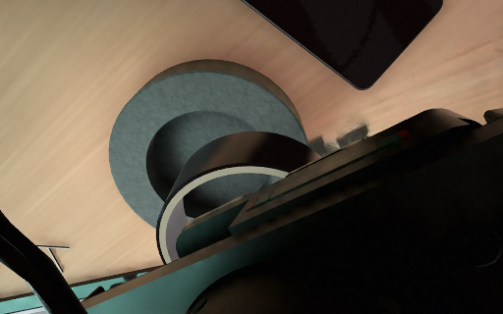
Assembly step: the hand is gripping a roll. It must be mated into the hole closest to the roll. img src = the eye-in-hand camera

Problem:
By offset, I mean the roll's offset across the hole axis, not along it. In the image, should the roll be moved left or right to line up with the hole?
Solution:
Left

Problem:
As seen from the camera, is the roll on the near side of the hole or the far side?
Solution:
near

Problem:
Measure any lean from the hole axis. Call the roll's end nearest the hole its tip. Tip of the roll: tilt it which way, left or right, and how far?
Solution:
4° to the left

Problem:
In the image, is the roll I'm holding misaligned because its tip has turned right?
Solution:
Yes
